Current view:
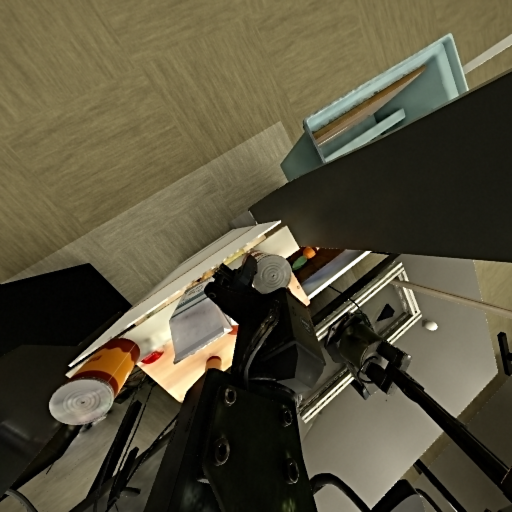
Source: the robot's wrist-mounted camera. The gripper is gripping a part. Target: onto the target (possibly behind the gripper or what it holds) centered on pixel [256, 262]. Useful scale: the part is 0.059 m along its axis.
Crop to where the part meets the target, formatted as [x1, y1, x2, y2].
[160, 140, 340, 320]
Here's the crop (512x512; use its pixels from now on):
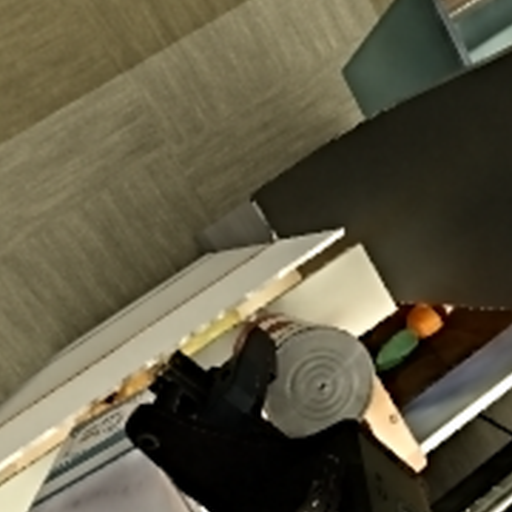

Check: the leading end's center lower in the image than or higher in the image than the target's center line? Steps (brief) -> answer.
Leading end at (275, 356), target at (275, 349)
Gap along the axis ≈ 1.0 mm
Pushed straight on, it lands at (274, 356)
Its miss has a component of 6.8 px down in the image
Scale that way ≈ 2.05 px/mm
Offset = 6.8 / 2.05 = 3.3 mm
Final answer: lower

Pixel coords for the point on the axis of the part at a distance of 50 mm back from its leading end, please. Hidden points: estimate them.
(310, 380)

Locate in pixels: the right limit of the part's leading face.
(316, 354)

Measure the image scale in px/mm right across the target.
2.0

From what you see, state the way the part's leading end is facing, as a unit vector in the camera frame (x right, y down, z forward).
[-0.26, -0.12, 0.96]

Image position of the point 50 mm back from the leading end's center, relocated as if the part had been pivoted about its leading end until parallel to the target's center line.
(309, 383)

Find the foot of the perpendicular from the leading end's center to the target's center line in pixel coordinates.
(275, 349)
